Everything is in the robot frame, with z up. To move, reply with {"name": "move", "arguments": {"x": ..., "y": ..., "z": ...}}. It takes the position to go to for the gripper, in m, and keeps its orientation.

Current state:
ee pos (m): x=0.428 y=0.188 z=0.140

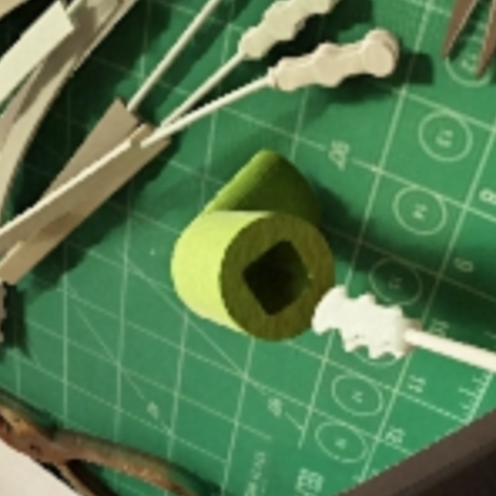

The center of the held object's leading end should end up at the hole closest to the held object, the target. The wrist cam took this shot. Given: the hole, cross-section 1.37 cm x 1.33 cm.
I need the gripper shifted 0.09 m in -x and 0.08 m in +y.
{"name": "move", "arguments": {"x": 0.338, "y": 0.268, "z": 0.140}}
